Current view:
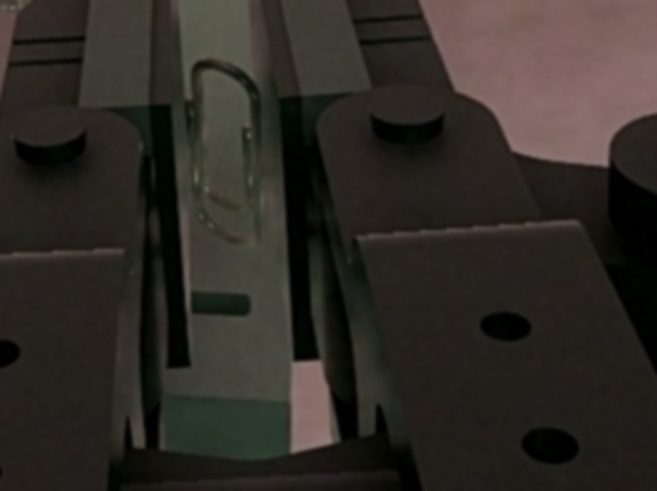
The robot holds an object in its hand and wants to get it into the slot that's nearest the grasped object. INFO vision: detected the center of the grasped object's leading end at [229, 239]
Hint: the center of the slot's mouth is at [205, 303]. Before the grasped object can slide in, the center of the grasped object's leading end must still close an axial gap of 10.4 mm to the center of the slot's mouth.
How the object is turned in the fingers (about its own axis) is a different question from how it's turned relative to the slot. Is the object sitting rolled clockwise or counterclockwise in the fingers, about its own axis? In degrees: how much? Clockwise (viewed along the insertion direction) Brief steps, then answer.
Across its leading end, its midline runs from [202, 227] to [257, 252]
Square in the fingers, that would run from [198, 241] to [260, 238]
So it's rolled about 31° clockwise
Final answer: Clockwise, 31°
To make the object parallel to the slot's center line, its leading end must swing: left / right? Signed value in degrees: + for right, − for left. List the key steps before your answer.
Leading end at [229, 239]
20 mm back along its center line: [222, 119]
If it were straight, that would be at [226, 109]
The difference has a component of 3.8 px left
At about 11.08 px/mm, that's 3.8 / 11.08 = 0.3 mm
Its tail end leans asin(0.3 / 20) = 1° that way, so its leading end points right
Final answer: -1
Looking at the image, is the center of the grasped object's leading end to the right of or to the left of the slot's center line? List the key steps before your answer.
Leading end at [229, 239], slot at [205, 303]
Gap along the axis ≈ 10.4 mm
Pushed straight in, it lands at [230, 299]
Its miss has a component of 25.8 px right
Scale that way ≈ 9.81 px/mm
Offset = 25.8 / 9.81 = 2.6 mm
Final answer: Right
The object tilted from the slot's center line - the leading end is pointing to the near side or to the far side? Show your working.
If it were straight, the object would be seen about 35° from end-on
It's seen about 32° from end-on
Its tail end leans 35 - 32 = 3° to the near side, so its leading end points to the far side
Final answer: Far side
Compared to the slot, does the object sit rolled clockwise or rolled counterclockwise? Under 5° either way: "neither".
Clockwise
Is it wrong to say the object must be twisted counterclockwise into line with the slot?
No
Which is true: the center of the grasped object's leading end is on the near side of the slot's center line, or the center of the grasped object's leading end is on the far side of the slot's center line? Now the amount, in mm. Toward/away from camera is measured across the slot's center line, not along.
Far side, 0.3 mm
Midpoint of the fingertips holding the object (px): [217, 56]
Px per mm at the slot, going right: 9.8
